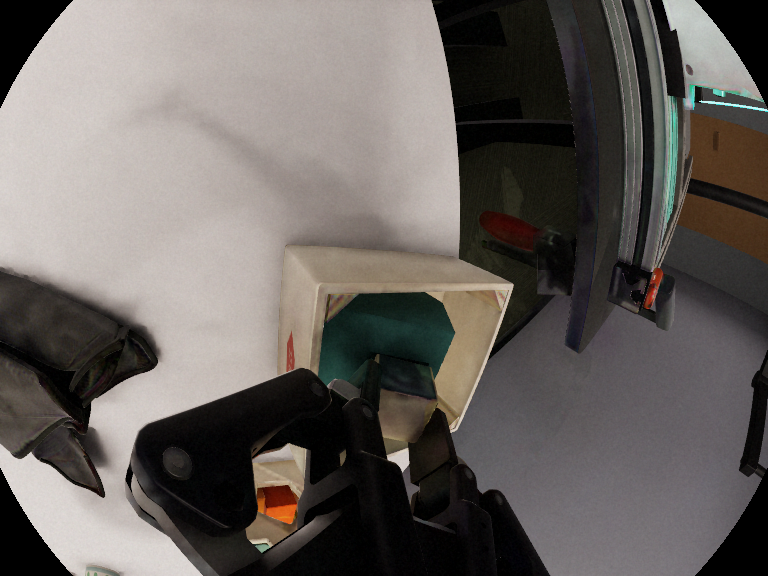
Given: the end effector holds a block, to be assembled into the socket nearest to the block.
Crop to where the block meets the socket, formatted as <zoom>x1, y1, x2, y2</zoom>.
<zoom>310, 330, 480, 500</zoom>
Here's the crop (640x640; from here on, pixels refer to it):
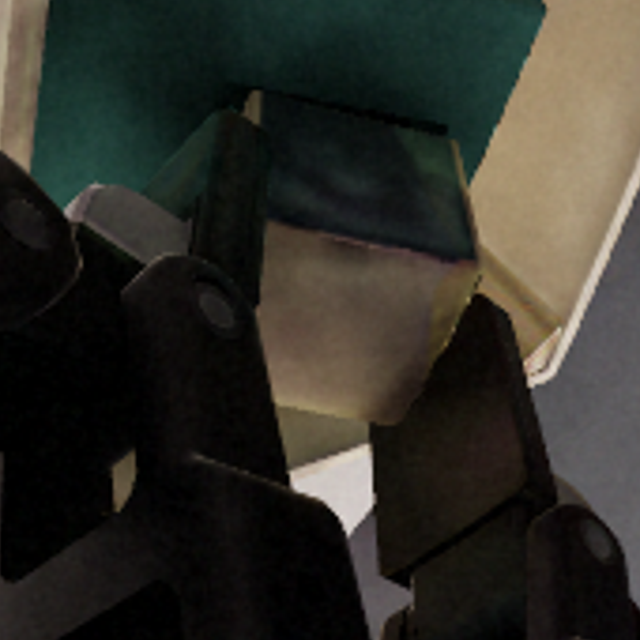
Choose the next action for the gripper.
Tilt the block's tail end 5° away from the camera, pivoting on its leading end. Turn it 2° counterclockwise, as seen from its tail end. Move the block 2.3 mm left and 2.2 mm away from the camera. Then guide it straight in.
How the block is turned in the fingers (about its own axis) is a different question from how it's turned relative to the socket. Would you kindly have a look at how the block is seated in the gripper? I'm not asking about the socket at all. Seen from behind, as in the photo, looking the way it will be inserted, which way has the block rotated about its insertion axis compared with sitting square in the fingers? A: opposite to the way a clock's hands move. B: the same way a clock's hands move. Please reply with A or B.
A
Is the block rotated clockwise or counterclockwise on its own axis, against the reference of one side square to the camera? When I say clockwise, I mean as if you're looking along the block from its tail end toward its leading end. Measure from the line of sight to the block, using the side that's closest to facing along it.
clockwise
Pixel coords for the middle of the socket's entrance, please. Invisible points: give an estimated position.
(306, 190)
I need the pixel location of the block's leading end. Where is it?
(323, 197)
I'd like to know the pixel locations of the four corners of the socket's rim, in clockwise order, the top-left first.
(222, 79), (450, 124), (380, 284), (173, 247)
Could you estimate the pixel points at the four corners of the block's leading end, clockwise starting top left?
(251, 86), (458, 138), (387, 294), (195, 250)
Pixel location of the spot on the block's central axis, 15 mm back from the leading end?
(326, 266)
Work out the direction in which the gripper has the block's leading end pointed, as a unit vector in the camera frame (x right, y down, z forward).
[0.01, -0.30, 0.95]
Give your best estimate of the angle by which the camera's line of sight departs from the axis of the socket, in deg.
41°
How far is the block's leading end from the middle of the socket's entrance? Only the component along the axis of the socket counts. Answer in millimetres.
4.2 mm
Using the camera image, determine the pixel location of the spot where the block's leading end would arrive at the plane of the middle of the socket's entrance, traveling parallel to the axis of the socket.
(322, 178)
